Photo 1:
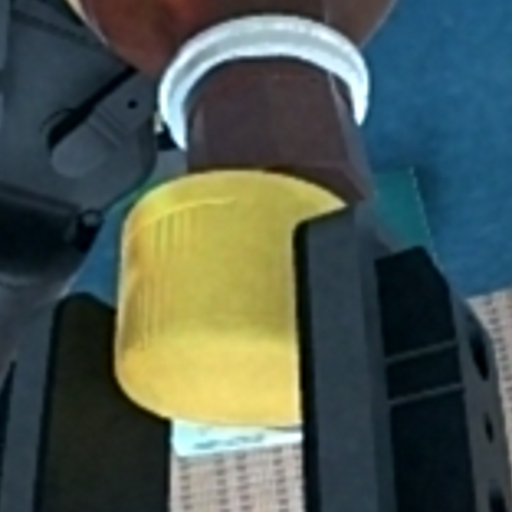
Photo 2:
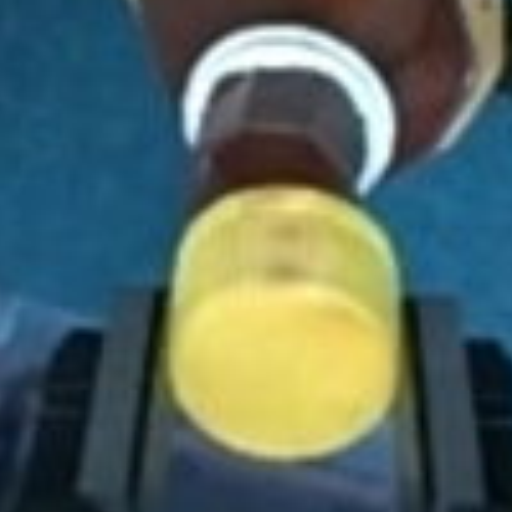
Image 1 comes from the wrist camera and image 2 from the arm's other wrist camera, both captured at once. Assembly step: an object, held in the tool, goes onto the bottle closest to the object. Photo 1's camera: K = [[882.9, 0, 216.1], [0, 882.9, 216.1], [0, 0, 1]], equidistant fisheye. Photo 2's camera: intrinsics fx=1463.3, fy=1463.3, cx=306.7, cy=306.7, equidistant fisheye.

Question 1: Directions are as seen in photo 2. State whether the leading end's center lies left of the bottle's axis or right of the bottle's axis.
right

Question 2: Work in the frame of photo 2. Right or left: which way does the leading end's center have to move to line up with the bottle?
left

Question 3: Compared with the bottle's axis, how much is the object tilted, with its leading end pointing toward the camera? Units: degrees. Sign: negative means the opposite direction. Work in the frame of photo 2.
4

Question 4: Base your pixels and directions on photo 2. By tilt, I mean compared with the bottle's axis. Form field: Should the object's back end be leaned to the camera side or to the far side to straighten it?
The back end should be leaned 4° to the camera side.

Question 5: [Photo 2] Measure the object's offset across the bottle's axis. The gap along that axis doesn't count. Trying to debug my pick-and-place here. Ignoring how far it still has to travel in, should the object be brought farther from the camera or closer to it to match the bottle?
Closer

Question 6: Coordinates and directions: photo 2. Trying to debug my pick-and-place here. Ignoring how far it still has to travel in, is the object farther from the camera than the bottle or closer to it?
Farther

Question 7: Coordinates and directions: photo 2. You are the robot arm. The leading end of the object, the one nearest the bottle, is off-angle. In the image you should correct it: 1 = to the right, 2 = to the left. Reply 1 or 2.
1

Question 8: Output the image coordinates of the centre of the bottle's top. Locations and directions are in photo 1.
(285,212)

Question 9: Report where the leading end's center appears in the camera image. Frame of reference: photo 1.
(244,238)

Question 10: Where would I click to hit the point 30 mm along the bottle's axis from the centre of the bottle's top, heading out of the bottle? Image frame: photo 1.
(318,427)

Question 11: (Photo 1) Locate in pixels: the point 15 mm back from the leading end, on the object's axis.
(245,350)

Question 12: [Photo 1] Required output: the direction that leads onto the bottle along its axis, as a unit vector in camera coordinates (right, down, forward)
[-0.10, -0.84, 0.54]

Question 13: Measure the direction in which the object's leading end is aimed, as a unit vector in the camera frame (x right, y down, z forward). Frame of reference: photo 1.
[0.01, -0.83, 0.56]

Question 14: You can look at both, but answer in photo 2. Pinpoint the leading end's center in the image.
(283,278)

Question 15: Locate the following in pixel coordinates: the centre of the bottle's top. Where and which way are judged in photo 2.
(272,197)

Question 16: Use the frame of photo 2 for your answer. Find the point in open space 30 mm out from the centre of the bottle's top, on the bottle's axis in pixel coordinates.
(243,335)

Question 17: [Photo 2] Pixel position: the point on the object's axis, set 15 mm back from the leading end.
(279,355)

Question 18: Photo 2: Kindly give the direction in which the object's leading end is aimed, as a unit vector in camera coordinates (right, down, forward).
[0.02, -0.65, 0.76]

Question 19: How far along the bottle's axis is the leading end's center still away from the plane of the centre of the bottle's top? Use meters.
0.0069 m

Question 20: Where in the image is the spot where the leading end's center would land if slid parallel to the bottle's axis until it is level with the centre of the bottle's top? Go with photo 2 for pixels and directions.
(288,248)

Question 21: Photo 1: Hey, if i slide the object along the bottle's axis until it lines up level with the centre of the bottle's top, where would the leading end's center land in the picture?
(238,192)

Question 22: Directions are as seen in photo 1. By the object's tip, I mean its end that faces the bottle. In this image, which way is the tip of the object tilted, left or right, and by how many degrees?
Right, 6 degrees

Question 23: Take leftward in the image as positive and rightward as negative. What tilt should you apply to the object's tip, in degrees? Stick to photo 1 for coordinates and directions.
6°
